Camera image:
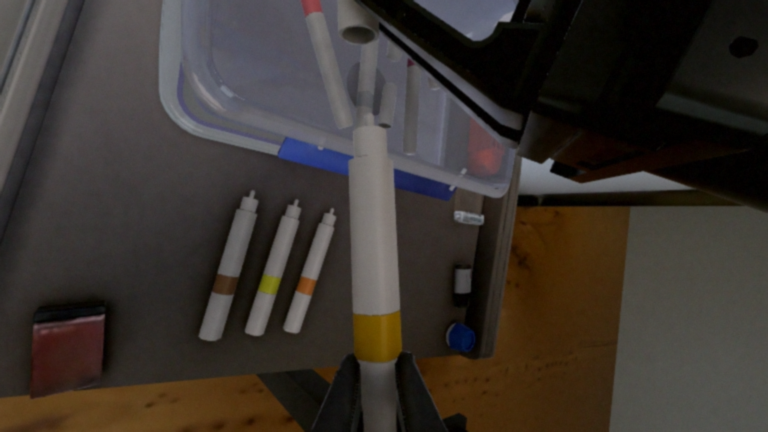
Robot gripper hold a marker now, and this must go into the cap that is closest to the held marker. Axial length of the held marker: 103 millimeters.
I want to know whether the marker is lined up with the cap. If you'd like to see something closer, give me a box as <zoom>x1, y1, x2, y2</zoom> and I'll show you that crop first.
<zoom>230, 0, 540, 310</zoom>
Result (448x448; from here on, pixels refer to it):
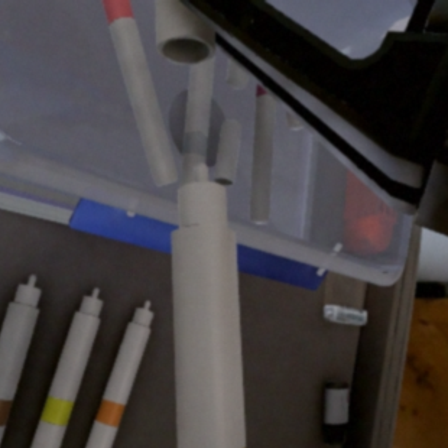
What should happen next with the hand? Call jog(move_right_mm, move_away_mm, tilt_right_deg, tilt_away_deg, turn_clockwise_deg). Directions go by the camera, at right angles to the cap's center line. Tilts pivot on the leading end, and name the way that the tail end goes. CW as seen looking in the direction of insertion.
jog(-3.1, 9.5, -2, 10, 0)
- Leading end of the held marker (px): (200, 163)
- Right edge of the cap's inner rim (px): (209, 51)
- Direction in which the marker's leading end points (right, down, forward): [-0.04, -0.99, 0.12]
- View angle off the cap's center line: 63°
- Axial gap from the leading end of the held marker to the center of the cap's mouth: 28.3 mm
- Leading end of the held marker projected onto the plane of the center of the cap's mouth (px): (199, 28)
